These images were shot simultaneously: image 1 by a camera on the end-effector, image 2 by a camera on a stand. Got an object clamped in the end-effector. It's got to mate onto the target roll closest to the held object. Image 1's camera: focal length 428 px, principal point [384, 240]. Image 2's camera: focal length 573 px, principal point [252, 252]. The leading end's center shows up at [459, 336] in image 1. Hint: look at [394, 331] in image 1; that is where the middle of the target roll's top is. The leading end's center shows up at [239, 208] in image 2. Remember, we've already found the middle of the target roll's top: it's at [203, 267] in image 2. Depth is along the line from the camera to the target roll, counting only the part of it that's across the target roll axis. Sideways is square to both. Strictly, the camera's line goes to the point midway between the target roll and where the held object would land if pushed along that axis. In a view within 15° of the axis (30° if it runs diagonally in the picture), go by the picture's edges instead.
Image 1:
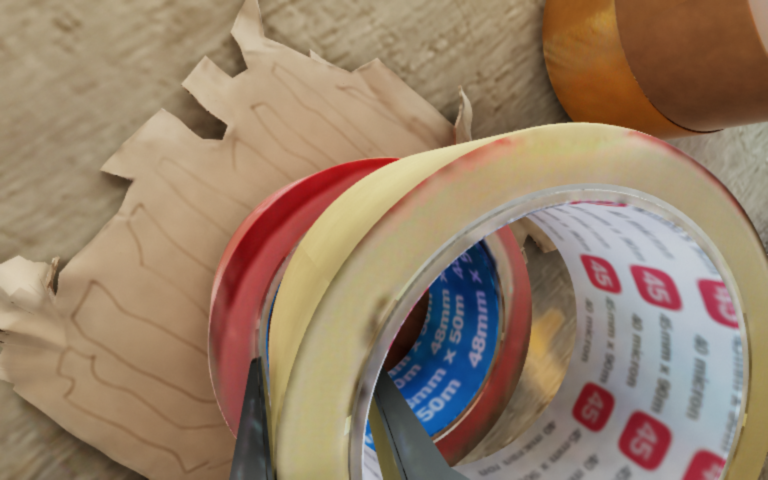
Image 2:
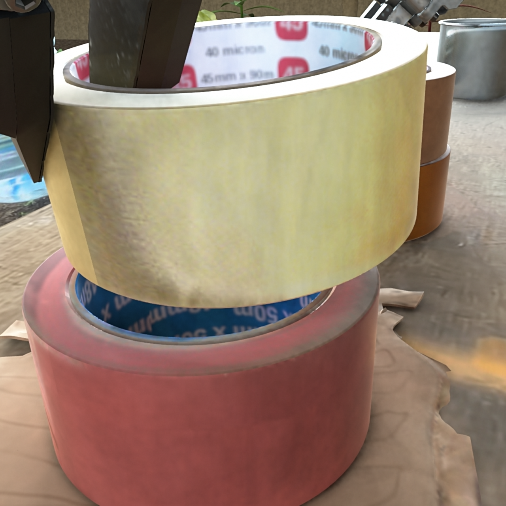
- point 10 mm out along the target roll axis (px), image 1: [408, 341]
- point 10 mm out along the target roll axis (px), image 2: [201, 236]
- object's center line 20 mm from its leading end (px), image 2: [232, 144]
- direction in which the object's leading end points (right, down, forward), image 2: [0.08, 0.86, 0.50]
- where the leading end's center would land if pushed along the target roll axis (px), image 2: [241, 255]
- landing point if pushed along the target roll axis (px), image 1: [433, 323]
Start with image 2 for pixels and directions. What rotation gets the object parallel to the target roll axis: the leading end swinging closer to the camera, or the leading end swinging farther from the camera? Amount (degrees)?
5° closer
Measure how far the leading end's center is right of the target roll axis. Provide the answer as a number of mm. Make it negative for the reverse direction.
11
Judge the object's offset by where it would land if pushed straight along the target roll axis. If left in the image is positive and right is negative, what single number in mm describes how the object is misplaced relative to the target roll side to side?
-11 mm
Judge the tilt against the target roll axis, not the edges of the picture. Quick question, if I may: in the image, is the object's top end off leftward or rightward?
It is off 3° leftward.
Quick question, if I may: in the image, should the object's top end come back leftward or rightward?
It should come back 3° rightward.
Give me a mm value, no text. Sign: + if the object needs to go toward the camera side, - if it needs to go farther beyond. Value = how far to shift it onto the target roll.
6
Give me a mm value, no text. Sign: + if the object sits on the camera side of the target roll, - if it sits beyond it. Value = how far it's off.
-6
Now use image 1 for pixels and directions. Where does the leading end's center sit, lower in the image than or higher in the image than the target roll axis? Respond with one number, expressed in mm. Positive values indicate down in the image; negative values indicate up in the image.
-8
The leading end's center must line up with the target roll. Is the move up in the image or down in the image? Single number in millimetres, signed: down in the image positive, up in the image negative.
8
